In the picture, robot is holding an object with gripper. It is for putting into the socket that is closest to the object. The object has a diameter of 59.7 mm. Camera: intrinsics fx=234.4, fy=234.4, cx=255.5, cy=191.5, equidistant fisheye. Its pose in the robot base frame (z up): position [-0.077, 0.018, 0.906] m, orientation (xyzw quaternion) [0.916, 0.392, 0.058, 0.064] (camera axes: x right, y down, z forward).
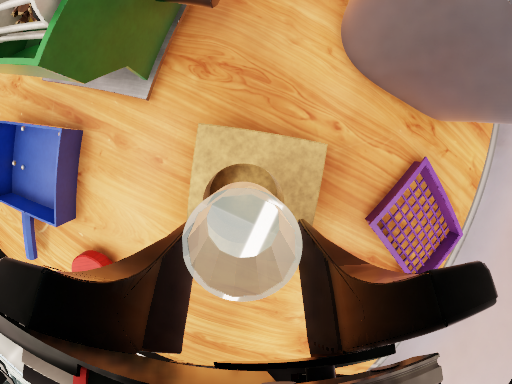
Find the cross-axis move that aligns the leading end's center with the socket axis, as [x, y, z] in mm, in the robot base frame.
[-8.0, 8.1, 0.0]

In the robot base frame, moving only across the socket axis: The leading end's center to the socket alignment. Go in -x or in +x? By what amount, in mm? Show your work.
Move right ≈ 0.4 mm, along [0.69, 0.73, 0.00]
Move down in the image ≈ -11.4 mm, along [0.73, -0.69, 0.00]
x: 0.4 × 0.69 + -11.4 × 0.73 = -8.0 mm
Answer: 8.0 mm -x

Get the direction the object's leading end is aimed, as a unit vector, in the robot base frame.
[0.06, -0.04, -1.00]

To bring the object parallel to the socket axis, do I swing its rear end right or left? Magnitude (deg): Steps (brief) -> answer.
Leading end at [243, 221]
50 mm back along its center line: [242, 240]
If it were straight, that would be at [243, 246]
The difference has a component of 1.1 px left
At about 1.81 px/mm, that's 1.1 / 1.81 = 0.6 mm
Its rear end leans asin(0.6 / 50) = 1° that way, so its leading end points right
Answer: 1° right

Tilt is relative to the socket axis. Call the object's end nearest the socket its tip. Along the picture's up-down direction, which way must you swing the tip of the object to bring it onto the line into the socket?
Upward

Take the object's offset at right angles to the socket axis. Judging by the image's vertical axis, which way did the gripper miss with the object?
Down

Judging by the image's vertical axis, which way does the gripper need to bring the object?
Up

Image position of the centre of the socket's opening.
[243, 204]

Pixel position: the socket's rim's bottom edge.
[244, 243]

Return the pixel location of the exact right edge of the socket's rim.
[284, 204]

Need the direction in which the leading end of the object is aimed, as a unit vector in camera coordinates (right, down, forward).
[-0.04, -0.09, 1.00]

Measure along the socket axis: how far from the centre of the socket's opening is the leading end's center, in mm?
Unclear when looking along the axis: about 0 to 14 mm. A look from the side would settle it.

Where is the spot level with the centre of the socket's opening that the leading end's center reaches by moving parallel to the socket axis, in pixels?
[243, 219]
